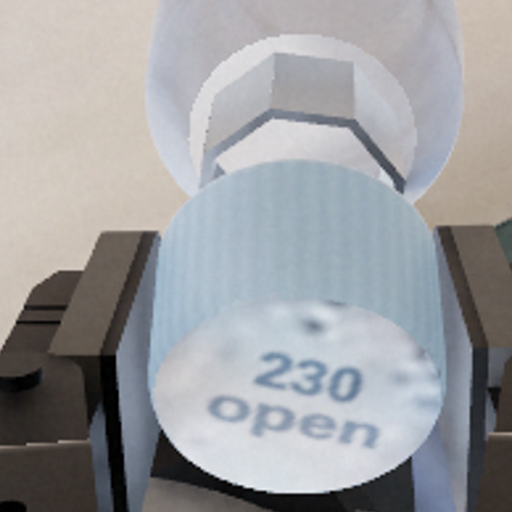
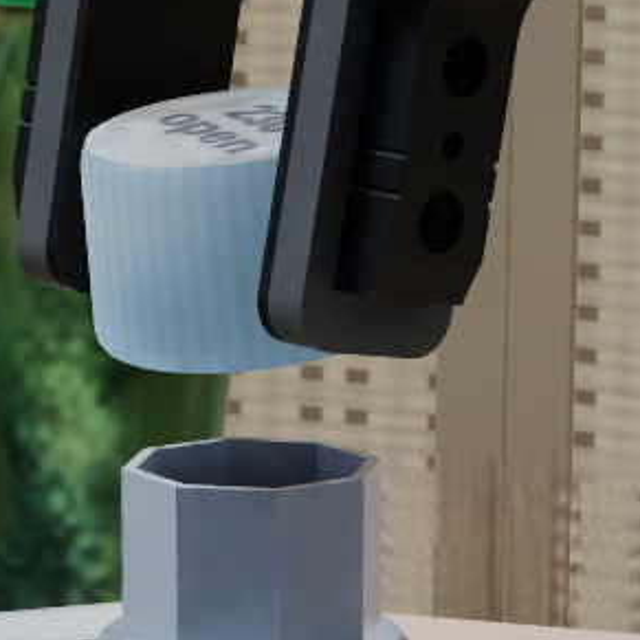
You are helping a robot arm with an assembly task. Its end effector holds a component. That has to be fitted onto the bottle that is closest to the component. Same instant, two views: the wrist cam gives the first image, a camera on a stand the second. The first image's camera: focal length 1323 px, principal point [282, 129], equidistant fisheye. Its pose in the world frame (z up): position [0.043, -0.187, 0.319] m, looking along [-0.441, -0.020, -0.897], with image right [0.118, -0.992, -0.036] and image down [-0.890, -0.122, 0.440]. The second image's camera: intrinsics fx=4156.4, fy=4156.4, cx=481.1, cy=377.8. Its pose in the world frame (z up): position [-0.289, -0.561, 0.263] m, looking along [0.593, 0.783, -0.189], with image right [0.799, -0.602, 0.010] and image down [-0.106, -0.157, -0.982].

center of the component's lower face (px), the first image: [297, 267]
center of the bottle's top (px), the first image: [298, 205]
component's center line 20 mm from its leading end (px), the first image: [297, 388]
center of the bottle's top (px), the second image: [252, 463]
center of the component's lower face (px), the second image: [253, 324]
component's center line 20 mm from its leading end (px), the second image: [233, 146]
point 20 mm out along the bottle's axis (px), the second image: [251, 281]
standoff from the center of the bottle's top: 15 mm
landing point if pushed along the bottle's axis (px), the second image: [253, 463]
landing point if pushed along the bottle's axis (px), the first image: [300, 205]

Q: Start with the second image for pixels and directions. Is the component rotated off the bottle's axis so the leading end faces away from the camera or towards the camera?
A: away

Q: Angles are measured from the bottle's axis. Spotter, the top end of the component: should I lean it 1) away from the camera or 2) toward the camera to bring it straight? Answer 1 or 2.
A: 1

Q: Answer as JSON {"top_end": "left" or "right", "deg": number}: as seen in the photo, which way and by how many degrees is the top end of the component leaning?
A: {"top_end": "left", "deg": 6}

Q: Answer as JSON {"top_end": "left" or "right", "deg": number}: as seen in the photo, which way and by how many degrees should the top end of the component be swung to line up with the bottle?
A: {"top_end": "right", "deg": 6}
